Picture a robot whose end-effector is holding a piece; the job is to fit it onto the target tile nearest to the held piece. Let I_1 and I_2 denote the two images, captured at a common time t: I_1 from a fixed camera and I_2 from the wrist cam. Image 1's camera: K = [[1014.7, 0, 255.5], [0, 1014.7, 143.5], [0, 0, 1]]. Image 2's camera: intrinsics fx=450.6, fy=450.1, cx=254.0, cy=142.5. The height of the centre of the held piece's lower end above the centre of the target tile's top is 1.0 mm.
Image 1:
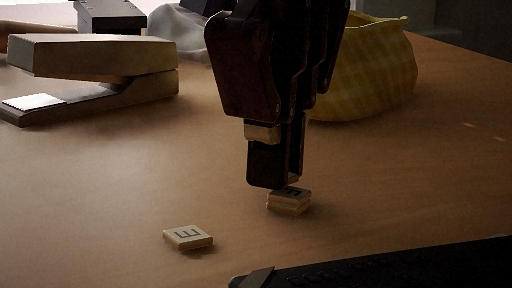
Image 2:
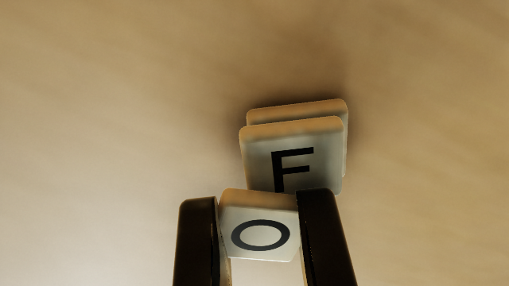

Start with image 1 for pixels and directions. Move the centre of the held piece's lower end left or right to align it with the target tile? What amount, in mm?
Right, 8.0 mm
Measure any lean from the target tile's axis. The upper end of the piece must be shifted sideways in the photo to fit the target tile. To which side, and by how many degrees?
Right, 2°
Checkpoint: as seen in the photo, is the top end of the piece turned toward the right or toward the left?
left
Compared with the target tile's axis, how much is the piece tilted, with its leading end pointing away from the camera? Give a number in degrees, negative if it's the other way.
-1
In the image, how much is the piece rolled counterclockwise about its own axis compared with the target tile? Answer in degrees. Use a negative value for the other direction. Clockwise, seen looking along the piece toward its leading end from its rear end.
-20
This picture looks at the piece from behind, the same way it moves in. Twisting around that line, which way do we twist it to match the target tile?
Counterclockwise.
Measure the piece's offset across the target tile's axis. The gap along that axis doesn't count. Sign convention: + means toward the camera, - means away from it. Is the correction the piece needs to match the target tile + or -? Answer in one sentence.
The correction is +.
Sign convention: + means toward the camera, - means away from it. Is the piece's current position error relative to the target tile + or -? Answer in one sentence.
The error is -.
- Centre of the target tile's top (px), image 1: (289, 191)
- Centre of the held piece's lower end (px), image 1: (275, 181)
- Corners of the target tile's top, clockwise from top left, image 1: (266, 193), (280, 183), (312, 189), (299, 200)
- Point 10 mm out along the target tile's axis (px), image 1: (290, 174)
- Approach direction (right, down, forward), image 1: [-0.05, 0.95, 0.31]
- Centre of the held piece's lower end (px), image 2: (259, 219)
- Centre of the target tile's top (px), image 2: (294, 170)
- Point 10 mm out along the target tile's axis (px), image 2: (302, 212)
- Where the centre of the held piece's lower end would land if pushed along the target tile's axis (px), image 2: (259, 215)
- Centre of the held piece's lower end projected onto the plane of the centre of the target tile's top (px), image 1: (275, 183)
